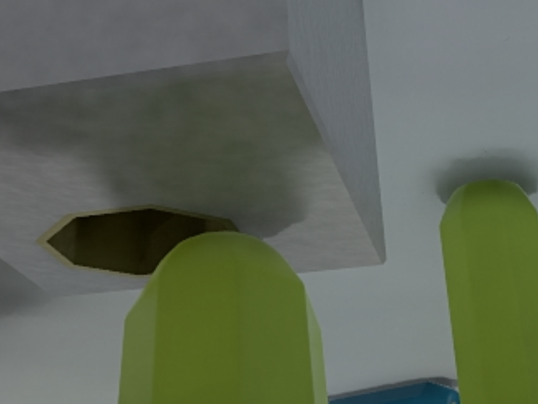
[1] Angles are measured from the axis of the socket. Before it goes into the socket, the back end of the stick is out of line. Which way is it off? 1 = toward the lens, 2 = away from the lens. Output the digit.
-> 1

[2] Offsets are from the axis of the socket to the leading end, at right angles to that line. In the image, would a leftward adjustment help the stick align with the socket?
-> Yes

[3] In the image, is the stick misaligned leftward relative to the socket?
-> No

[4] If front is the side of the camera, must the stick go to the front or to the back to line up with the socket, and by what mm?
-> To the back, 4 mm.
